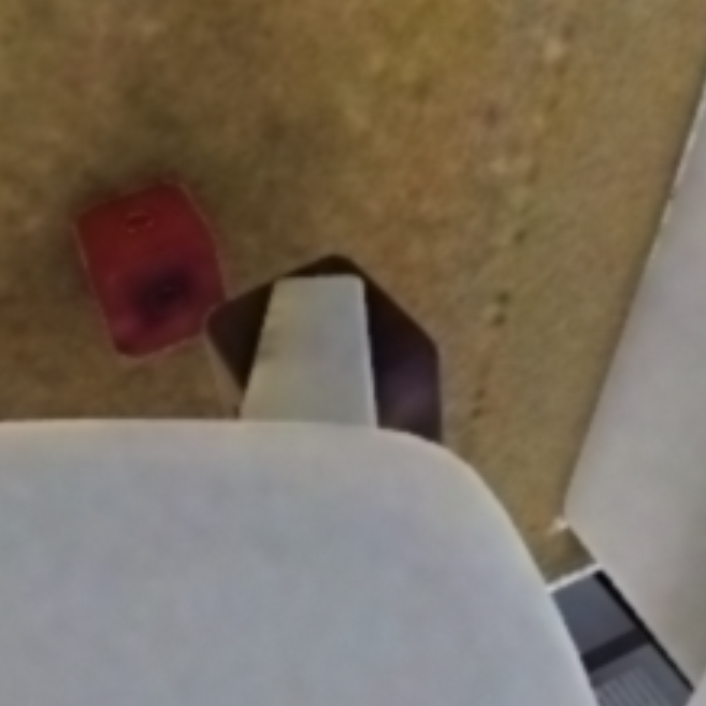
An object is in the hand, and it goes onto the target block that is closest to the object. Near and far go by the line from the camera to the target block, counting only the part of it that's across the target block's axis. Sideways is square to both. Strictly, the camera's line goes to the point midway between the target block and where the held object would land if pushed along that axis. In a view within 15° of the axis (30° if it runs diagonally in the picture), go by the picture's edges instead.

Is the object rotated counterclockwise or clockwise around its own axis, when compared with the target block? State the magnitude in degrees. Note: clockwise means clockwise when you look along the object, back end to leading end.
Counterclockwise, 1°
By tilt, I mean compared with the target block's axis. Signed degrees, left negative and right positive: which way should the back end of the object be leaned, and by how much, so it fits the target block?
-3°
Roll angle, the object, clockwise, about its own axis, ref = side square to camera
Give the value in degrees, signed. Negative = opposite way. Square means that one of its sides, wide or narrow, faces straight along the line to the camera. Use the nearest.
19
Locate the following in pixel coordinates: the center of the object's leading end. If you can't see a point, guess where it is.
[281, 333]
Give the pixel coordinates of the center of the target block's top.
[167, 302]
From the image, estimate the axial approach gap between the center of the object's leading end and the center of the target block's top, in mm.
31.2 mm
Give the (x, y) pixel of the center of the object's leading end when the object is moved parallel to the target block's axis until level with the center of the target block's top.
[232, 258]
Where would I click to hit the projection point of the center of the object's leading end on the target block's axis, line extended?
[206, 386]
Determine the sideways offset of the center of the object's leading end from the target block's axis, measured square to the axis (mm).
20.3 mm
